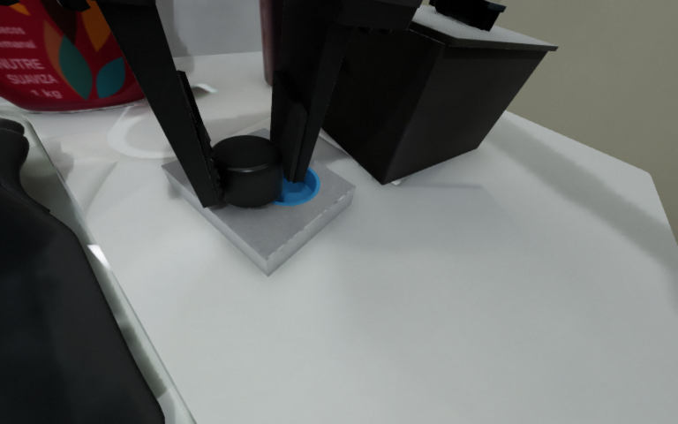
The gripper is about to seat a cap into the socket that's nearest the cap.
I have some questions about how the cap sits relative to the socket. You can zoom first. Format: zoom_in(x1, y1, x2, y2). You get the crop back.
zoom_in(130, 60, 390, 320)
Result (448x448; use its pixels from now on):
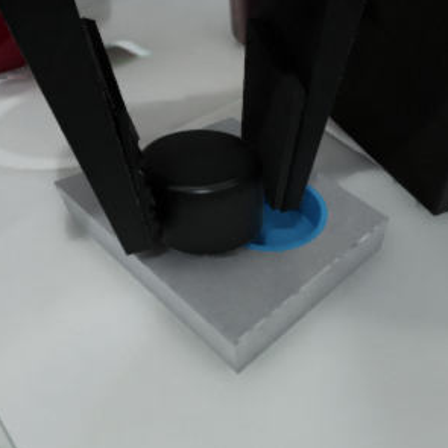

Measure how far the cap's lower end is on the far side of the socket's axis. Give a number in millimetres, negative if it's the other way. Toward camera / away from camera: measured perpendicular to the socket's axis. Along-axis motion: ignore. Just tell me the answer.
-7

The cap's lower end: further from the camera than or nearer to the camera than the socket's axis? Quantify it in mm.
7 mm nearer

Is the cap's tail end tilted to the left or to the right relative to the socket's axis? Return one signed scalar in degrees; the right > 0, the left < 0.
-1
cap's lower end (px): [211, 219]
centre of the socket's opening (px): [270, 208]
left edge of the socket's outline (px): [216, 210]
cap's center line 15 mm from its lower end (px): [204, 180]
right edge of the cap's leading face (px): [264, 216]
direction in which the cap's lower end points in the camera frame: [-0.14, 0.69, 0.71]
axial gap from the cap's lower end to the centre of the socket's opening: 3 mm
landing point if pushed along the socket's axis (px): [212, 225]
